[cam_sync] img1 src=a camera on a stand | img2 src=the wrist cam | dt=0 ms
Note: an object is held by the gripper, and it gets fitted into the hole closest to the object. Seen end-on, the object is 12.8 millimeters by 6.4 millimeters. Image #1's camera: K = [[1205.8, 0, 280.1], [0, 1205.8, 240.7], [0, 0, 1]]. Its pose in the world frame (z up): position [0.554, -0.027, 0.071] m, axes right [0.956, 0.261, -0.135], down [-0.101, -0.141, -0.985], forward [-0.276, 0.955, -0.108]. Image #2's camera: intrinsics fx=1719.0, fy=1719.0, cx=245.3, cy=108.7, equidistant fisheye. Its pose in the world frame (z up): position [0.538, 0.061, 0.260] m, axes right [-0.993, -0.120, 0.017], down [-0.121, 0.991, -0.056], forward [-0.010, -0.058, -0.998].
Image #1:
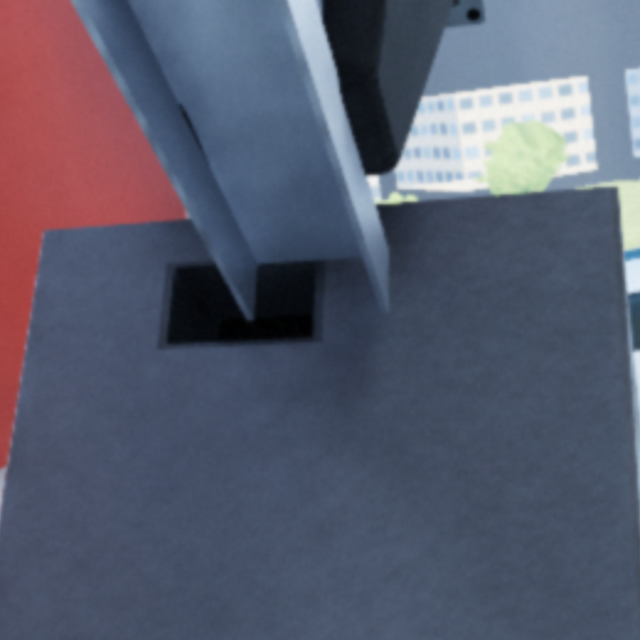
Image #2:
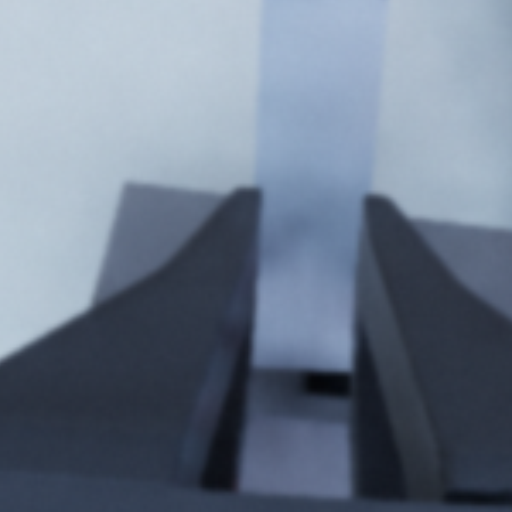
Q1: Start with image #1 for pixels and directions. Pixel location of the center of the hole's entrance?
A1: (241, 301)
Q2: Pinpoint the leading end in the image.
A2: (318, 285)
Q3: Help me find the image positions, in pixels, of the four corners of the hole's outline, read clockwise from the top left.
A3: (174, 267), (316, 258), (312, 337), (166, 344)
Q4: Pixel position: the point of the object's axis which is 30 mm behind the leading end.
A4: (235, 86)
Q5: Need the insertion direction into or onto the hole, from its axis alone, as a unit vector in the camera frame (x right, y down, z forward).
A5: [0.28, 0.42, 0.86]
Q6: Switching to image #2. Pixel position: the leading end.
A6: (301, 351)
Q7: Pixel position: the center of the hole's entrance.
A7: (366, 379)
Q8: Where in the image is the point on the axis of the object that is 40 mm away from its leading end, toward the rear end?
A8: (320, 69)
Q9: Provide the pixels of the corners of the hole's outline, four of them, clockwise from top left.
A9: (309, 352), (425, 366), (425, 406), (305, 392)
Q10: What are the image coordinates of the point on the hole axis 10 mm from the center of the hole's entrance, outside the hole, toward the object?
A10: (378, 312)
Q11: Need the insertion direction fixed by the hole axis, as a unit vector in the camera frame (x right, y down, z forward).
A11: [-0.10, 0.87, 0.49]
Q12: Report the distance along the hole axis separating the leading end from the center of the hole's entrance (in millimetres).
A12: 2.9 mm
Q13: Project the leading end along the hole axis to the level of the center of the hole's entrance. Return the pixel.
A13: (298, 370)
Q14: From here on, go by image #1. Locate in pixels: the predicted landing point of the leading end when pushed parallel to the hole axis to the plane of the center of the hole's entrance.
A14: (326, 297)
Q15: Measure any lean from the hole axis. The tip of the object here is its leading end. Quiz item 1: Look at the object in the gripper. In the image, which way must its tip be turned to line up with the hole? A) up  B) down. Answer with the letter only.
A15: A
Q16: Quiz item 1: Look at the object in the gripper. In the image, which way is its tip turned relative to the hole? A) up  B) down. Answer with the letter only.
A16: B
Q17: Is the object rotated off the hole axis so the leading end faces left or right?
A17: Left
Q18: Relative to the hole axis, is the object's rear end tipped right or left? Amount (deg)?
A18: Right, 3.7°
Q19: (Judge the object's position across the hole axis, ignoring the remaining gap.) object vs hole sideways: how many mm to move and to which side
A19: 8.3 mm, left
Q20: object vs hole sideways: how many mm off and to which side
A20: 8.3 mm, right
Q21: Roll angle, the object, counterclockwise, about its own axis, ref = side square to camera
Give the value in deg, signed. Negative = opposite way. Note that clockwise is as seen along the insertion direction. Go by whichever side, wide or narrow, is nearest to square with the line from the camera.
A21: -21.7
